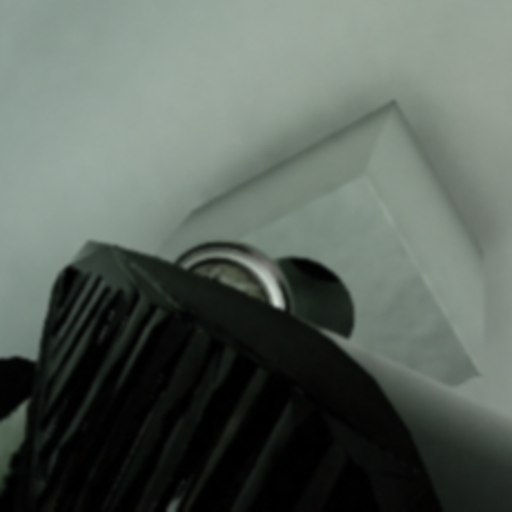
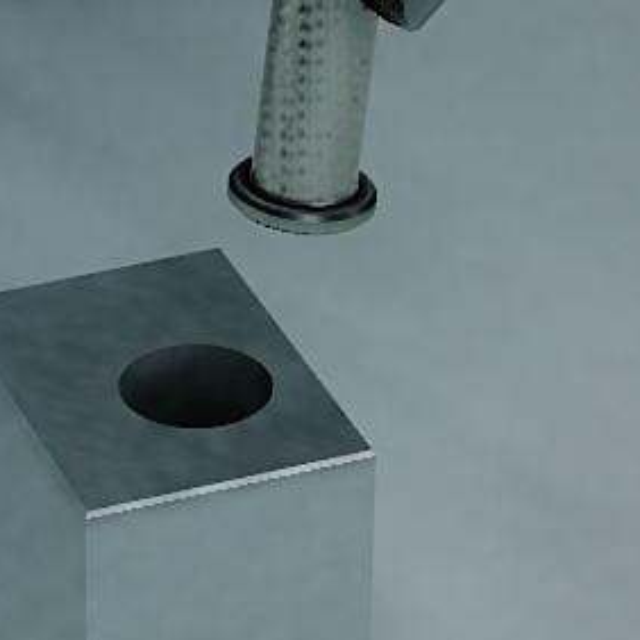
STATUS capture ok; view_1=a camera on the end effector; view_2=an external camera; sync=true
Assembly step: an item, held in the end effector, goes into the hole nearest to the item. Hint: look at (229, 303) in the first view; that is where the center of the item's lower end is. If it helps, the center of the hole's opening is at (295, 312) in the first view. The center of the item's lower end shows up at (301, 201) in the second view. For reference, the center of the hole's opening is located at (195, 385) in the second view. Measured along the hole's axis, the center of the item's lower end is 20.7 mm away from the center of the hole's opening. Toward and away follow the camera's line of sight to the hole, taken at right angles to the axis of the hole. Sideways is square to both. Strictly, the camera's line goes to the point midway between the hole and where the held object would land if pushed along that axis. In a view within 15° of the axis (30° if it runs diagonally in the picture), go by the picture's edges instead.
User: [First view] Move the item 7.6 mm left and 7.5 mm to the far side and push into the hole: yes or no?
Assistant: No. That move goes the wrong way. Swing the item's rear end 6° right and 3° to the far side, pivoting on its leading end. Shift the item 7.6 mm right and 7.5 mm to the far side. Then guide it straight in.
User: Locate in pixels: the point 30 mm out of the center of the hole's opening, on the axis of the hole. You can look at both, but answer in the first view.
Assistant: (243, 429)
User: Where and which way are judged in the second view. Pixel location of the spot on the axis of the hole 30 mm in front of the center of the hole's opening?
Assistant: (196, 129)
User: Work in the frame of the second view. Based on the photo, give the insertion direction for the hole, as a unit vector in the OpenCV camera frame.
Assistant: [0.00, 0.83, 0.56]
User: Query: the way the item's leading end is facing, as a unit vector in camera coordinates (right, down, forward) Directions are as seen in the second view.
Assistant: [-0.10, 0.86, 0.50]
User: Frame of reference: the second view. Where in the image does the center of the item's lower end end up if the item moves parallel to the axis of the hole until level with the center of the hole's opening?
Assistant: (298, 376)
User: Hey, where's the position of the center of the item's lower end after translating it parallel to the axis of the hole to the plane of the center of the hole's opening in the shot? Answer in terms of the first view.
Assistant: (268, 240)
